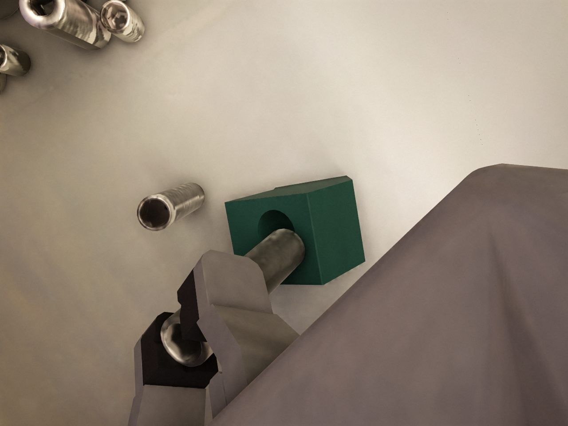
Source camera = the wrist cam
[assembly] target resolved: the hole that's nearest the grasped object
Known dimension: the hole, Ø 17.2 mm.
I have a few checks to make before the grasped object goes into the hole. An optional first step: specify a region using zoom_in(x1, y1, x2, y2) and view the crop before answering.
zoom_in(250, 190, 380, 320)
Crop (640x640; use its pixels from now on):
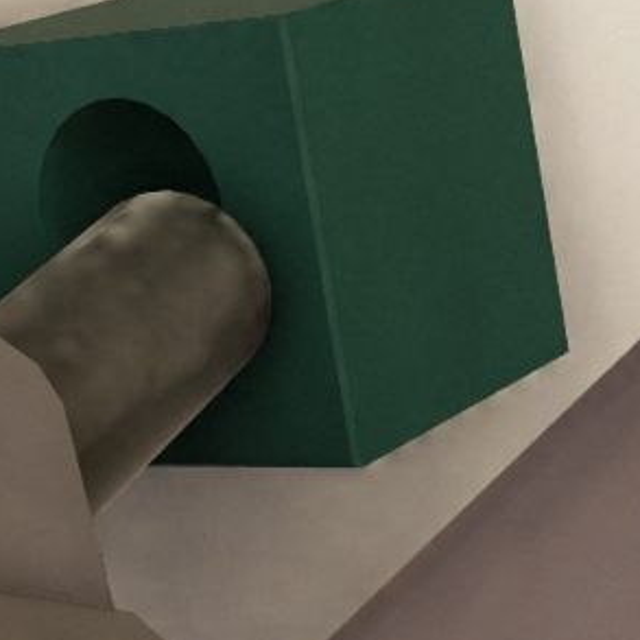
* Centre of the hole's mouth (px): (129, 212)
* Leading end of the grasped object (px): (183, 282)
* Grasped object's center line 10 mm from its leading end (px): (122, 338)
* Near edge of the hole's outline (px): (215, 177)
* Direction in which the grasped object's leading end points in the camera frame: [0.42, -0.33, 0.84]
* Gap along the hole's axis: 3 mm
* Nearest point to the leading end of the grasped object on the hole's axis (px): (106, 221)
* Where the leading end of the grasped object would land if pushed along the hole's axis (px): (205, 272)

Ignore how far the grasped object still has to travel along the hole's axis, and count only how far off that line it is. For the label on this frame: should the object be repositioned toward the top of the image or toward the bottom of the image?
Top

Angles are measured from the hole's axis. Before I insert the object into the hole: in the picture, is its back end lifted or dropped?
Dropped

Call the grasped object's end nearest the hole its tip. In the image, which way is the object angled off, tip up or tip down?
Tip up

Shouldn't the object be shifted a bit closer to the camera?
No

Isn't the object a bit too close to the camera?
Yes
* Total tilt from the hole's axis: 12°
